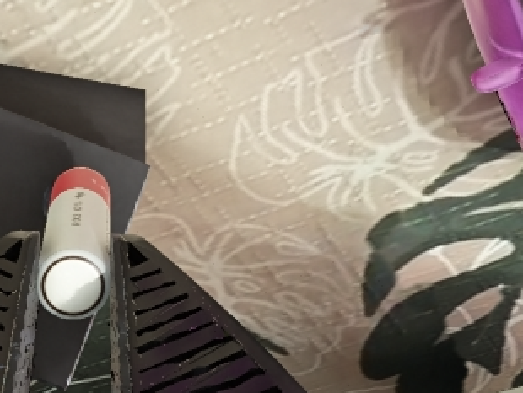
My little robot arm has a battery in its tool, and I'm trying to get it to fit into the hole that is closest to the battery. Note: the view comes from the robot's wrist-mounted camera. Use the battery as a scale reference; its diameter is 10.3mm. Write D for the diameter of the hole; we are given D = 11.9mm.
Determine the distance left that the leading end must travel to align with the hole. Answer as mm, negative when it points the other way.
+2

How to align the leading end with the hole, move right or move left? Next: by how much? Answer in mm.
left, 2 mm

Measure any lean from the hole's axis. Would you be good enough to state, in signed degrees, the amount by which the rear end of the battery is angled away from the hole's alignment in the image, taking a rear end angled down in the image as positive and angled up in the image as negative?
+23°

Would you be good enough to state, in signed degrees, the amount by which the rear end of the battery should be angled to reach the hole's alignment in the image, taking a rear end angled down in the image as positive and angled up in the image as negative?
-23°

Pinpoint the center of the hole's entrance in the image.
(73,203)

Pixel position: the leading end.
(81,192)

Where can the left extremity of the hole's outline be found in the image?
(42,203)

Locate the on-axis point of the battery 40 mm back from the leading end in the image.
(73,275)

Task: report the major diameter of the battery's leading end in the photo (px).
56 px

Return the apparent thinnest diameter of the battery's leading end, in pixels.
54 px

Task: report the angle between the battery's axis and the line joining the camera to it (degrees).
17°

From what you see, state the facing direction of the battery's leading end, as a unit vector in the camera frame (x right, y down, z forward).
[-0.01, -0.18, 0.98]

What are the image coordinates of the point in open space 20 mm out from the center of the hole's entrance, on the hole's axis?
(69,191)

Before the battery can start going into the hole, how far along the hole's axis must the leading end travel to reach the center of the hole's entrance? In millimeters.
Unclear when looking along the axis: probably 2 to 23 mm. A side view would settle it.

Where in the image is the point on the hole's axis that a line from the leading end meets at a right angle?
(71,194)

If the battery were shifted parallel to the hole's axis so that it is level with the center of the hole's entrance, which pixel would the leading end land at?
(83,201)

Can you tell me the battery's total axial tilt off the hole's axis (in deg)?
23°
